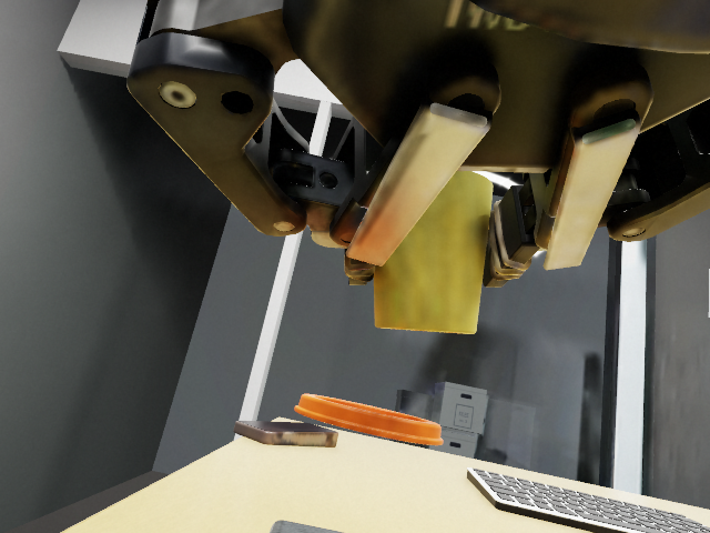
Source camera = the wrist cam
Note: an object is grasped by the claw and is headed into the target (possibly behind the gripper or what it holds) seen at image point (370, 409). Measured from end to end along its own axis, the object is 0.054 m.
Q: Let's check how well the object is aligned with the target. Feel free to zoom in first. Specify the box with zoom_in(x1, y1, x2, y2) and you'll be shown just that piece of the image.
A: zoom_in(210, 160, 560, 510)
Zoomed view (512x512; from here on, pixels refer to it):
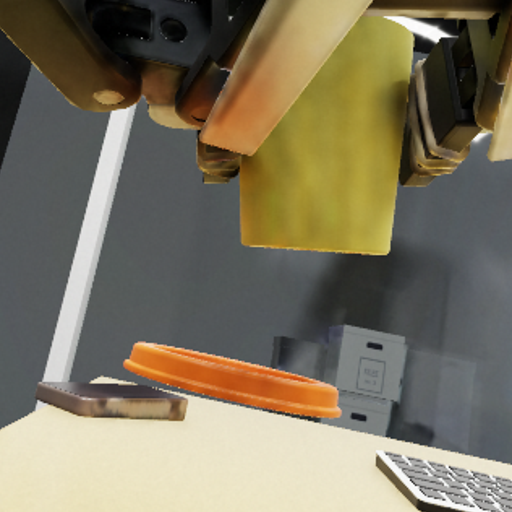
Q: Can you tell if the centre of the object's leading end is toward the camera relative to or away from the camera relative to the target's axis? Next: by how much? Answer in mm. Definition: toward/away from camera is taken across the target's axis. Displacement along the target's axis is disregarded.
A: Hard to tell from this view: somewhere between 16.0 mm toward and 11.0 mm away. A closer look or another angle would help.
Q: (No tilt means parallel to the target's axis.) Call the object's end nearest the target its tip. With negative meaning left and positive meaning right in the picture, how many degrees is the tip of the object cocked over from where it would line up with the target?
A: 7.0°
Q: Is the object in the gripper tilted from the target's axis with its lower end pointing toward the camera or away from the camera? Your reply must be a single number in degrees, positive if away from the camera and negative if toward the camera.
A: +7.5
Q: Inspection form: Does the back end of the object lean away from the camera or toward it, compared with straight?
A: The back end leans 7.5° toward the camera.
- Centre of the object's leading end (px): (313,250)
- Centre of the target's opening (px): (235,364)
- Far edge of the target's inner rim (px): (239,362)
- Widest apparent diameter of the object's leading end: 149 px
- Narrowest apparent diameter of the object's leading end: 3 px
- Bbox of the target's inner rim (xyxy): [156, 347, 316, 383]
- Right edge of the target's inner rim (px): (318,382)
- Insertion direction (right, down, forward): [-0.20, 0.95, -0.25]
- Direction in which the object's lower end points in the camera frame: [-0.07, 0.99, -0.14]
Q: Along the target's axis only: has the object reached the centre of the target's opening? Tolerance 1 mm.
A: No
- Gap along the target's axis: 30.5 mm
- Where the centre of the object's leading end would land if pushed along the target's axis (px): (292,377)
